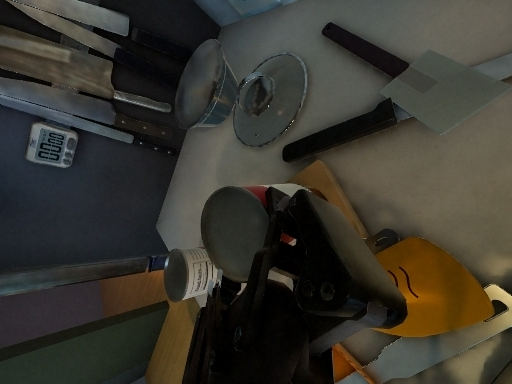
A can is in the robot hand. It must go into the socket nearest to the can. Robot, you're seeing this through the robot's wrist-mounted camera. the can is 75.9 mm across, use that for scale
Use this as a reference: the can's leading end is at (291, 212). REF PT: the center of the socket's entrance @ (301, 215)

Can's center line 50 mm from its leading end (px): (271, 219)
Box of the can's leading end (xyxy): [265, 182, 321, 241]
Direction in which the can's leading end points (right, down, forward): [0.57, -0.07, 0.82]
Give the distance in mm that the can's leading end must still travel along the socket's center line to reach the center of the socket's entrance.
Unclear from this far: probably 0 to 19 mm. A closer look would help.
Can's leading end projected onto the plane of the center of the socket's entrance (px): (296, 213)
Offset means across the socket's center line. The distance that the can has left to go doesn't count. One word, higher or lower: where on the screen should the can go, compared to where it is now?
lower
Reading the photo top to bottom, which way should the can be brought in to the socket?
Toward the bottom
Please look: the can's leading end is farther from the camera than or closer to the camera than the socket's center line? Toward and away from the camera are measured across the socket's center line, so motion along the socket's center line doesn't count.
Farther
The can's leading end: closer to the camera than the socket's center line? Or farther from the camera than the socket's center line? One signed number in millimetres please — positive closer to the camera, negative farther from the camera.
-7.7
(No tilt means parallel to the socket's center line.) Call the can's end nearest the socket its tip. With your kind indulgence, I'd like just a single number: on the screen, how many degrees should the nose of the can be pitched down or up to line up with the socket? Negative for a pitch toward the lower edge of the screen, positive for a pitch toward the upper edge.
-11°
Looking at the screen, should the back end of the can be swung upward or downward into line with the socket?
upward
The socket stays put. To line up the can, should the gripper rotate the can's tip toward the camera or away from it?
Rotate the tip 7° toward the camera.
